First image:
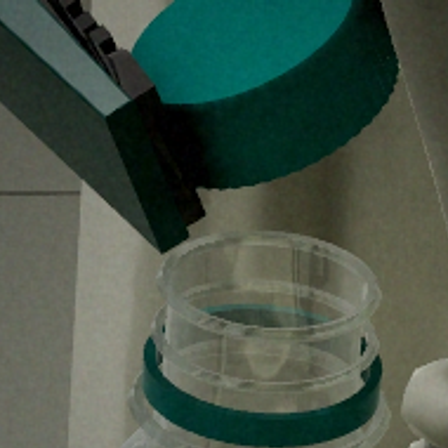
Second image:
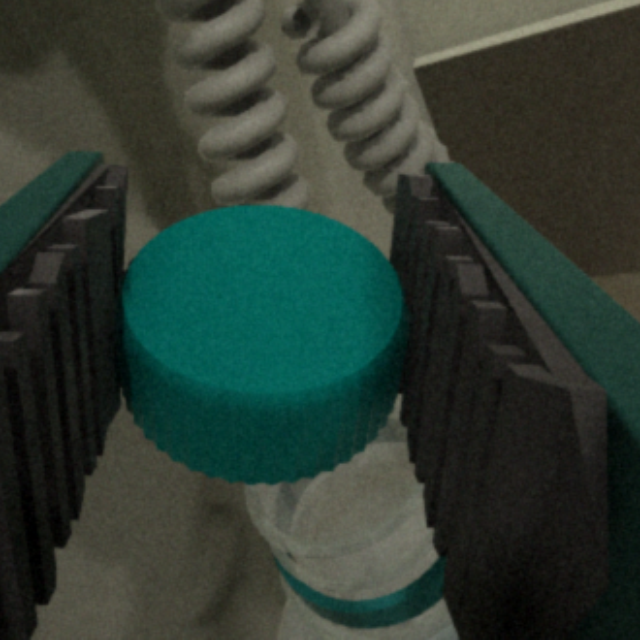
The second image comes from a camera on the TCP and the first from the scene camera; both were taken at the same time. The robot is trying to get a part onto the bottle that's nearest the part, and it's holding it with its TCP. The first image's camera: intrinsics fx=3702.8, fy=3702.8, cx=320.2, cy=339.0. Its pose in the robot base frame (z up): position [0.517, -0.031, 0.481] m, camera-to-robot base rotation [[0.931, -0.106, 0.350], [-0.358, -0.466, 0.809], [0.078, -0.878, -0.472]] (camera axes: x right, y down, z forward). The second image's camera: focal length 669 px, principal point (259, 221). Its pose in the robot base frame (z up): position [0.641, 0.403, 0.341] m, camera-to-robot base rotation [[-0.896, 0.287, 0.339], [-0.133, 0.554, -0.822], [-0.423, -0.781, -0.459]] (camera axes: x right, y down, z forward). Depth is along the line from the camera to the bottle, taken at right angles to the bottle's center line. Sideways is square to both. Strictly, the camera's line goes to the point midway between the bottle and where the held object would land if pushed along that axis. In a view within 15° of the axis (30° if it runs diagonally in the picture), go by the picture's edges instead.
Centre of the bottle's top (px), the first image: (269, 278)
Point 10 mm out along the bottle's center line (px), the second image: (306, 405)
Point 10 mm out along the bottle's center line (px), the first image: (275, 206)
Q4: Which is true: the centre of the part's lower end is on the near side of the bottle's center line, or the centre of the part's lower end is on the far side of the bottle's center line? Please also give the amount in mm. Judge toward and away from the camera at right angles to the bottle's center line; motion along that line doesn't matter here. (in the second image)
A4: Near side, 3 mm
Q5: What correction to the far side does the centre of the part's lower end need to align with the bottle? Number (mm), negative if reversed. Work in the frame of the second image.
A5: 3
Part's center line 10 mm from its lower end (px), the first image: (246, 41)
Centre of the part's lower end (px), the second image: (259, 361)
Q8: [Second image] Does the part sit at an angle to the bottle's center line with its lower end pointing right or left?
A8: Left
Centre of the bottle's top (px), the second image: (335, 454)
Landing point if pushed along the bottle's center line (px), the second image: (330, 475)
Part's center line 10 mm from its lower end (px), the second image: (262, 297)
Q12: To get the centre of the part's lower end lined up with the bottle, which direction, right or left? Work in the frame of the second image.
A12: Right
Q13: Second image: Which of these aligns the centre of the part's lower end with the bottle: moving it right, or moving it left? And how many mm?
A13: Right, 2 mm
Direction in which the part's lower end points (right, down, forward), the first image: [0.37, 0.75, 0.55]
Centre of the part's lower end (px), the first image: (277, 106)
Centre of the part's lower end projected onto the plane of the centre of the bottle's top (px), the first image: (264, 266)
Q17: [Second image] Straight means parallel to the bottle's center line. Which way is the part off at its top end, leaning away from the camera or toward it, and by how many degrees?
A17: Toward the camera, 15°
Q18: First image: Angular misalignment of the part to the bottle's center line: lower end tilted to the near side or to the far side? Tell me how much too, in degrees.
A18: Far side, 9°
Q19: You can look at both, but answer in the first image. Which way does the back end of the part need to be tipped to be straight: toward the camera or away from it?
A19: The back end needs to be tipped away from the camera.
